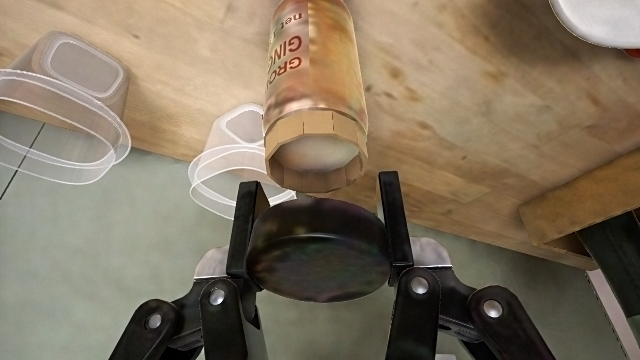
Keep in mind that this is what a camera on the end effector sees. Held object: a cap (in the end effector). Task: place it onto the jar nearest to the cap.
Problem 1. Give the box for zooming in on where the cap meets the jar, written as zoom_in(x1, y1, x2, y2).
zoom_in(160, 60, 420, 320)
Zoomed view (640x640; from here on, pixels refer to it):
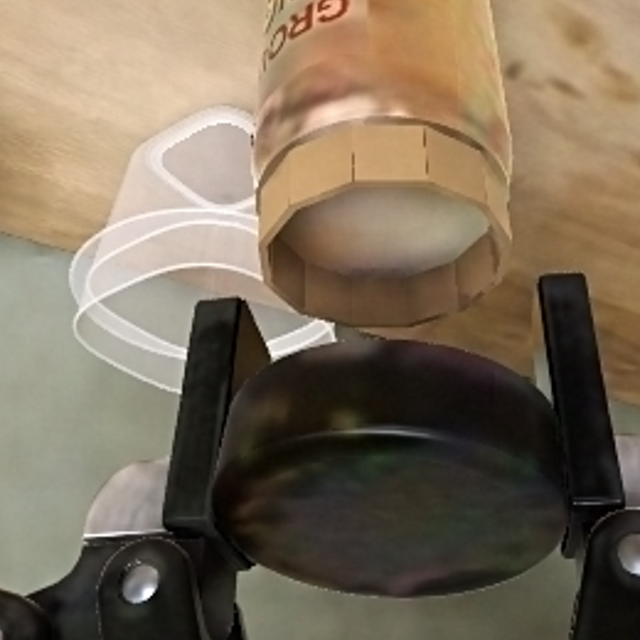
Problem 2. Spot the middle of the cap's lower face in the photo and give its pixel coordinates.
[394, 436]
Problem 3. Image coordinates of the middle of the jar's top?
[386, 262]
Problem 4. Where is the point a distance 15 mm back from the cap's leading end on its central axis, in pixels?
[390, 533]
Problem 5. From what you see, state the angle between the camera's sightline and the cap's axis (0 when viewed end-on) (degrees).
59.0 degrees
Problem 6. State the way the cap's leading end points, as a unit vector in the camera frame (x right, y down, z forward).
[0.04, -0.76, 0.65]
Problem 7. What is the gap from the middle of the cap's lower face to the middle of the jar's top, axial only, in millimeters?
31.0 mm
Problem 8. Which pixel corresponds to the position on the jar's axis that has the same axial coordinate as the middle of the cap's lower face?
[395, 434]
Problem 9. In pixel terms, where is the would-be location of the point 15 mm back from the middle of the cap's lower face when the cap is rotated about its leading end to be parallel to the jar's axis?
[399, 538]
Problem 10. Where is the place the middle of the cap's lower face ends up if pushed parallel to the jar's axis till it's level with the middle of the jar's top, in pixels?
[385, 264]
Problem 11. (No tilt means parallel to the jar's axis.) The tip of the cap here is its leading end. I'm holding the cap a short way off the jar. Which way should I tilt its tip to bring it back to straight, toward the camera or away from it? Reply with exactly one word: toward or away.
toward
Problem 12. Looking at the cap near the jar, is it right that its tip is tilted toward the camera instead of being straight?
No
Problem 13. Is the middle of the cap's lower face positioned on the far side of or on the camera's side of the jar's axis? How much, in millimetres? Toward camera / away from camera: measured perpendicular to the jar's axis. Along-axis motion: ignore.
far side, 0.6 mm
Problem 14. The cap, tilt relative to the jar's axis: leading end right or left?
right
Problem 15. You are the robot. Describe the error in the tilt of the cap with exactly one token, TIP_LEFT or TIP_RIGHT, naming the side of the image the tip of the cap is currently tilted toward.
TIP_RIGHT
